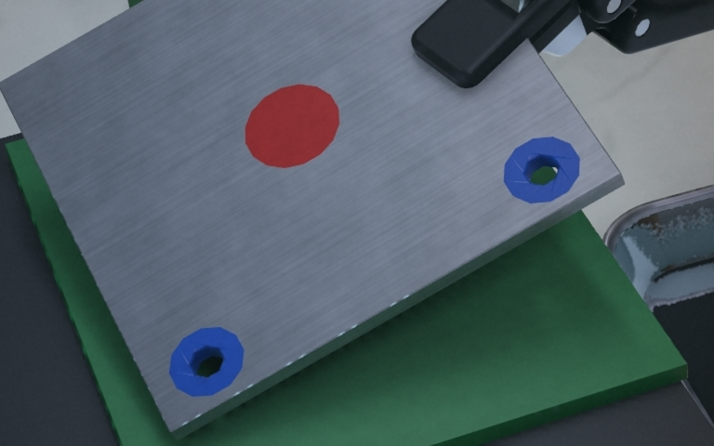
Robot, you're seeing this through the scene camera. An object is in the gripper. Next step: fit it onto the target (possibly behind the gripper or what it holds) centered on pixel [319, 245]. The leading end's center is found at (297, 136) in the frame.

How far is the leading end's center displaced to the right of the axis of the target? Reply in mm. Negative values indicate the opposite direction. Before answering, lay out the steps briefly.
Leading end at (297, 136), target at (319, 245)
Gap along the axis ≈ 32.9 mm
Pushed straight on, it lands at (313, 239)
Its miss has a component of 5.2 px to the left
Scale that way ≈ 3.94 px/mm
Offset = 5.2 / 3.94 = 1.3 mm
So: -1.3
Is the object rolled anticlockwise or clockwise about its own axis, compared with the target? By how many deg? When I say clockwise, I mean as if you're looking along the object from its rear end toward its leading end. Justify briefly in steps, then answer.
Across its leading end, its midline runs from (85, 257) to (509, 16)
Matched to the target, that would run from (81, 248) to (515, 25)
So it's rolled about 3° anticlockwise
So: Anticlockwise, 3 deg
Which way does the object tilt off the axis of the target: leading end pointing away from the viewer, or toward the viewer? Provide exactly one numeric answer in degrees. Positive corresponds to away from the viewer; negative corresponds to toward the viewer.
17
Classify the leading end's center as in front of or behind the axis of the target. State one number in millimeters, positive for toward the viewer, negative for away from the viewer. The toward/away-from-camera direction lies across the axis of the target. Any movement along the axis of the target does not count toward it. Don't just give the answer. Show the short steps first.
Leading end at (297, 136), target at (319, 245)
Gap along the axis ≈ 32.9 mm
Pushed straight on, it lands at (313, 239)
Its miss has a component of 6.3 px away from the viewer
Scale that way ≈ 2.48 px/mm
Offset = 6.3 / 2.48 = 2.5 mm
So: -2.5
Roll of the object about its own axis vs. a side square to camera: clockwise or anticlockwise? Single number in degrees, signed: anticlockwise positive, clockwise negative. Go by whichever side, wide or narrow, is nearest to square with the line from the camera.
2
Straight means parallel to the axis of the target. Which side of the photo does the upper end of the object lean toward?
The left.
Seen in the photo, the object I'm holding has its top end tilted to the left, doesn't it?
Yes
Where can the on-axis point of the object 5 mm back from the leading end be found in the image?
(291, 125)
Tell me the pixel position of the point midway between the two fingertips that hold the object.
(442, 76)
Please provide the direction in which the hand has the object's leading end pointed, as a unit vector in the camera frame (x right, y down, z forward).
[0.27, 0.51, 0.82]
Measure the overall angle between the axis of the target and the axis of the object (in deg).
21 deg
